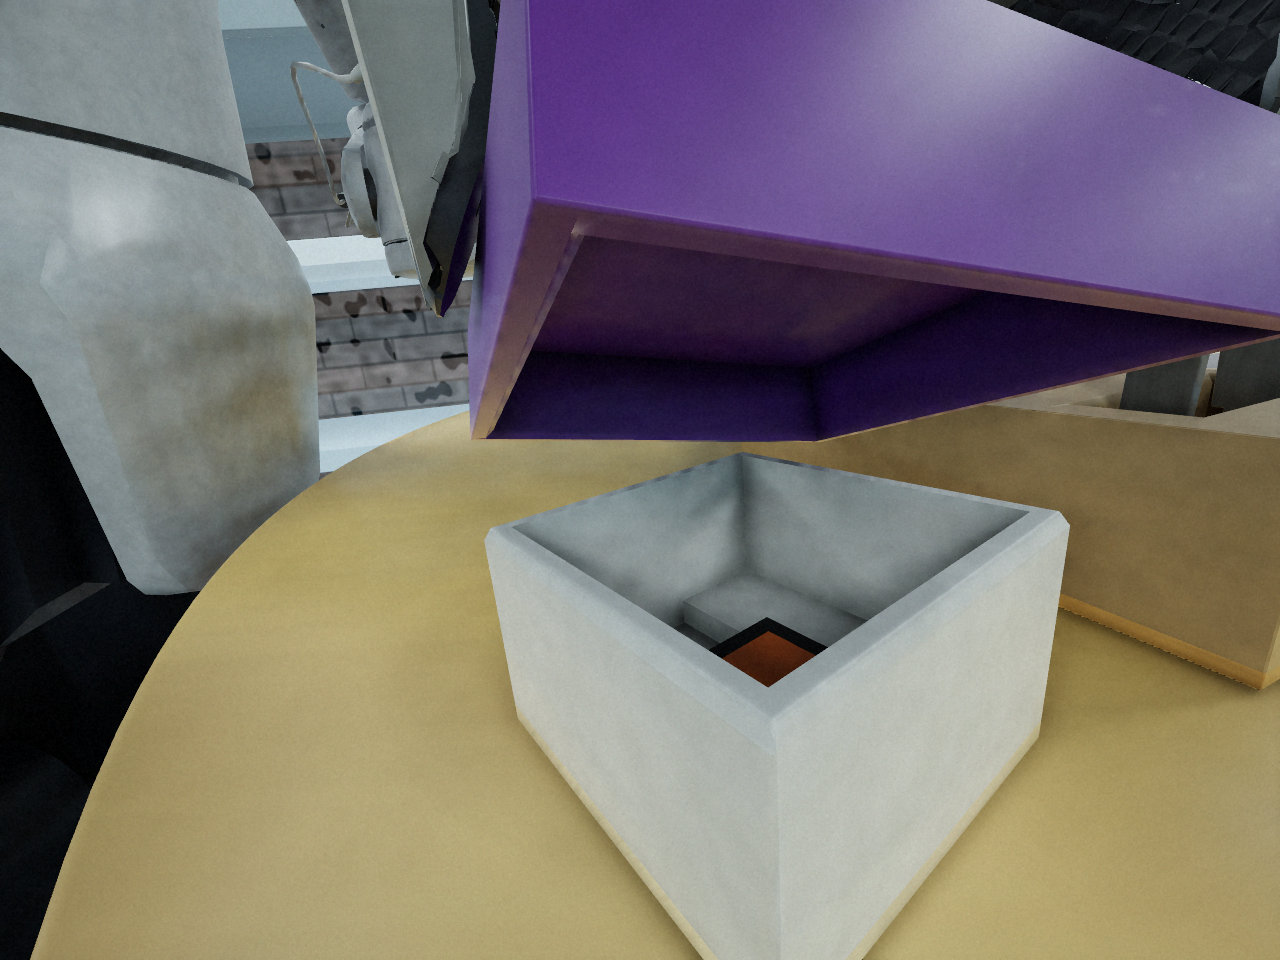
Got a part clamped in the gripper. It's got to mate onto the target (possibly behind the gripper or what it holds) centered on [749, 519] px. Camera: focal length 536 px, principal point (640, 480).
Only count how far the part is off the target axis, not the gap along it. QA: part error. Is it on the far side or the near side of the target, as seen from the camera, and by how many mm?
Near side, 7 mm

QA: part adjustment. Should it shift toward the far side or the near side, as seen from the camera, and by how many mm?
Far side, 7 mm

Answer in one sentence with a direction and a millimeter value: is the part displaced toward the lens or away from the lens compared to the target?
It is displaced 7 mm toward the lens.

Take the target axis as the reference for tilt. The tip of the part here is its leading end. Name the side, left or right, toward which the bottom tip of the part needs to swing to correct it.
left

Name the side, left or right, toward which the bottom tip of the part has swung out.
right

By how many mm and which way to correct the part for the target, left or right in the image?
3 mm left

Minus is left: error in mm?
3 mm

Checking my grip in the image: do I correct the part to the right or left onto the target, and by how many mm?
Left, 3 mm

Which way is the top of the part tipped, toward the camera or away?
away

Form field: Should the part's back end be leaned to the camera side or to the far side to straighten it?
The back end should be leaned 21° to the camera side.

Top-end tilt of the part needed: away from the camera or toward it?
The top end needs tilting 21° toward the camera.
